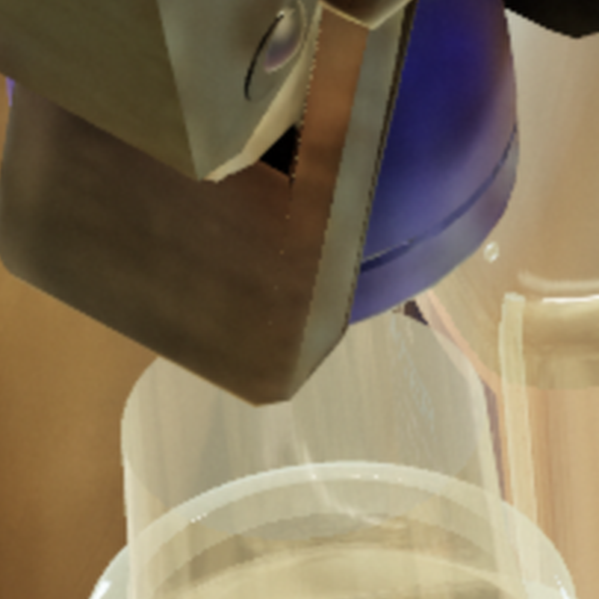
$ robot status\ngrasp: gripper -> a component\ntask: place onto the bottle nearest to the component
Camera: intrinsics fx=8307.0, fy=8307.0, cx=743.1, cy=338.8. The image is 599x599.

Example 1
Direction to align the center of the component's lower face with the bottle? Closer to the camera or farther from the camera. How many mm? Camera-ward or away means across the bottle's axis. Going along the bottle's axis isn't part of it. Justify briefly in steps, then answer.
Lower end at (283, 194), bottle at (303, 417)
Gap along the axis ≈ 13.1 mm
Pushed straight on, it lands at (300, 353)
Its miss has a component of 64.4 px farther from the camera
Scale that way ≈ 10.43 px/mm
Offset = 64.4 / 10.43 = 6.2 mm
Final answer: 6.2 mm closer

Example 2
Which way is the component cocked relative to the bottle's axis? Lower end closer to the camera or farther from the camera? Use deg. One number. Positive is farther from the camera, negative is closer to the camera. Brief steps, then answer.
Lower end at (283, 194)
10 mm back along its center line: (259, 68)
If it were straight, that would be at (269, 69)
The difference has a component of 2.4 px farther from the camera
At about 10.22 px/mm, that's 2.4 / 10.22 = 0.2 mm
Its tail end leans asin(0.2 / 10) = 1° that way, so its lower end points closer to the camera
Final answer: -1

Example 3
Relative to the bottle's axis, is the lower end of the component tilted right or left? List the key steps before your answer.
Lower end at (283, 194)
10 mm back along its center line: (259, 68)
If it were straight, that would be at (269, 69)
The difference has a component of 9.7 px left
At about 16.32 px/mm, that's 9.7 / 16.32 = 0.6 mm
Its tail end leans asin(0.6 / 10) = 3° that way, so its lower end points right
Final answer: right
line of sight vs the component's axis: 52°
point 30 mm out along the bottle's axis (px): (262, 45)
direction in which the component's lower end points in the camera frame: [0.11, 0.76, 0.64]
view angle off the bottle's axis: 49°
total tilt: 4°
